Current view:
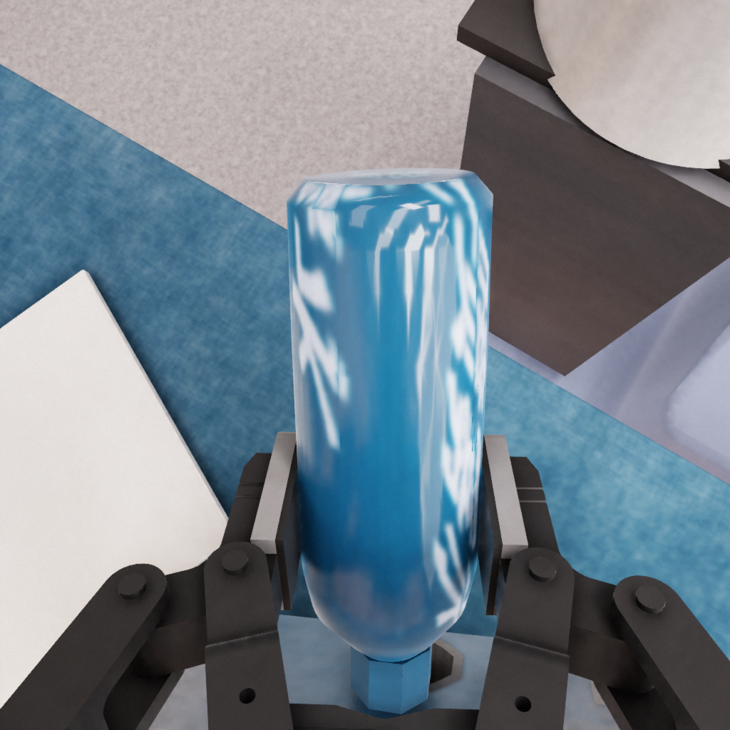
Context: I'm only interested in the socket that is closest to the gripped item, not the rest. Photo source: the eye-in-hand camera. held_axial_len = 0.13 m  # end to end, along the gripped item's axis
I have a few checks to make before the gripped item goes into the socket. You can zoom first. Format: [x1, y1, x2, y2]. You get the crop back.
[220, 300, 650, 730]
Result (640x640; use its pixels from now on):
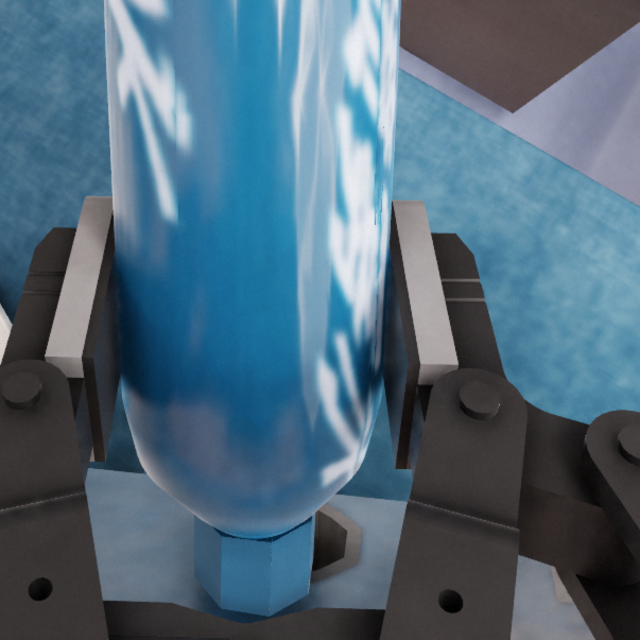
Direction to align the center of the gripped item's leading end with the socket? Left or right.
Right
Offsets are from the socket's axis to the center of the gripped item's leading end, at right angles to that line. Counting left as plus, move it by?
-6.3 mm
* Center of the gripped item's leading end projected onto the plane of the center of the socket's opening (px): [254, 585]
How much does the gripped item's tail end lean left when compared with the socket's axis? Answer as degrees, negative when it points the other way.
0
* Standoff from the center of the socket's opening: 3.4 mm
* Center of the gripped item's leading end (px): [254, 567]
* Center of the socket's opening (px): [288, 537]
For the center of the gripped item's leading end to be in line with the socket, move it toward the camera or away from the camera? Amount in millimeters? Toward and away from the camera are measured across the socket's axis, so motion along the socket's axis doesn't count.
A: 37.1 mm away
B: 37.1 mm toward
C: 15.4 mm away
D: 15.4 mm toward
C
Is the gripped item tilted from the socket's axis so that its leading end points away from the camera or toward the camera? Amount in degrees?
Away, 12°
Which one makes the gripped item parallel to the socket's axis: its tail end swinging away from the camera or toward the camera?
Away
